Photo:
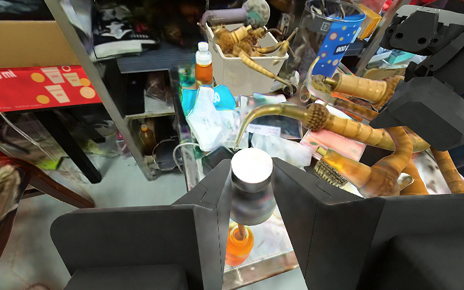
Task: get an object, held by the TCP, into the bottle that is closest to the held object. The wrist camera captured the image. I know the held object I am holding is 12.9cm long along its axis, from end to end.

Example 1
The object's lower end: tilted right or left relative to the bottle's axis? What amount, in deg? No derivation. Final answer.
Right, 6 degrees
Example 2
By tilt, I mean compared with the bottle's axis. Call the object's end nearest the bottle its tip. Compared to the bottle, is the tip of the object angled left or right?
Right.
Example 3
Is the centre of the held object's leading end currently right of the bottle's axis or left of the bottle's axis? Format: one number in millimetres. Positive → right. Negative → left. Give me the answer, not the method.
-0.7
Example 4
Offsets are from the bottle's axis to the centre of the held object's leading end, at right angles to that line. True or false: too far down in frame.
True
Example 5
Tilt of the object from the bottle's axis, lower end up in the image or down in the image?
Down
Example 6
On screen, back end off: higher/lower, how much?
Higher, 2°
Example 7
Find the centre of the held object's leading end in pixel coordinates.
[242, 233]
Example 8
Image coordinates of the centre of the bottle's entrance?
[240, 233]
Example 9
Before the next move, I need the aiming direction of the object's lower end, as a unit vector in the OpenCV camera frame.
[0.02, 0.63, 0.77]
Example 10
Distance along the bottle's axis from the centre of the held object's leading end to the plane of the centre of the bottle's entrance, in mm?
Unclear when looking along the axis: about 17 to 43 mm. A side view would settle it.
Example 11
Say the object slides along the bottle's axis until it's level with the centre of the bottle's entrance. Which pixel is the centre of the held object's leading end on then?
[239, 240]
